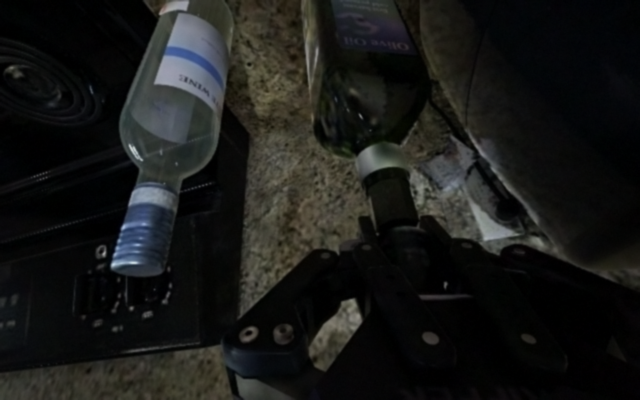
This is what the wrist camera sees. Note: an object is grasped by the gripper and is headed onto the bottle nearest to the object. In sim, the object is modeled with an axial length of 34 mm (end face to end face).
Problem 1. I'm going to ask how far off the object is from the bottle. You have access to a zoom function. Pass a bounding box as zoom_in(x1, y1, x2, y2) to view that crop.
zoom_in(350, 170, 480, 300)
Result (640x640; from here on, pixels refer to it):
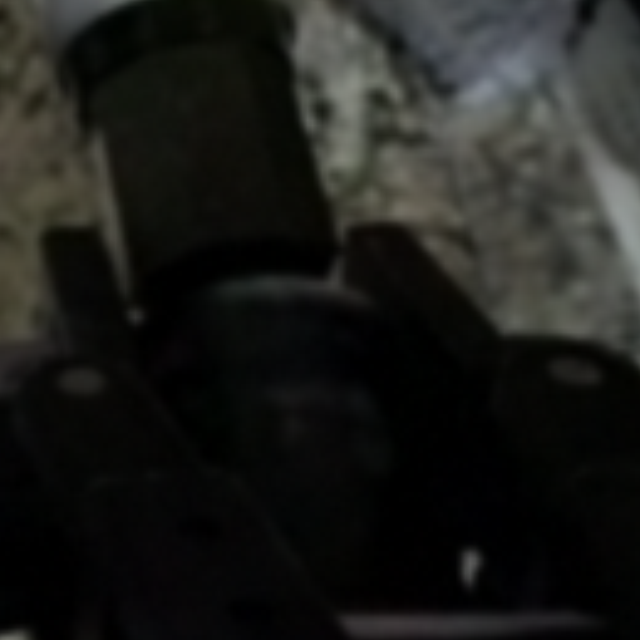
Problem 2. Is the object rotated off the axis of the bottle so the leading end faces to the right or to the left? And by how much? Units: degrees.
right, 1 degree
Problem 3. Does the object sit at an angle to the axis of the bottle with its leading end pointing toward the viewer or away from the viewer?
away
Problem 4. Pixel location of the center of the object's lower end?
(250, 361)
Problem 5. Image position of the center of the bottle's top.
(230, 280)
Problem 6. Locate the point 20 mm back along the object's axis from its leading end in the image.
(286, 528)
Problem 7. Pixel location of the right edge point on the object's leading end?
(396, 335)
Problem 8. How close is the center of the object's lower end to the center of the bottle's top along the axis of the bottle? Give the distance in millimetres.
11.0 mm
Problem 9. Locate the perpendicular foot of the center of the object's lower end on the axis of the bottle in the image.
(252, 368)
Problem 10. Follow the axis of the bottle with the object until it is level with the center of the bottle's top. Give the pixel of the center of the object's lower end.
(228, 272)
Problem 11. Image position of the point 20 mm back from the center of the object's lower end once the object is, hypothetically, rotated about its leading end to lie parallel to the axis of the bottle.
(294, 542)
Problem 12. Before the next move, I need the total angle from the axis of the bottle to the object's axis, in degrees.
13 degrees
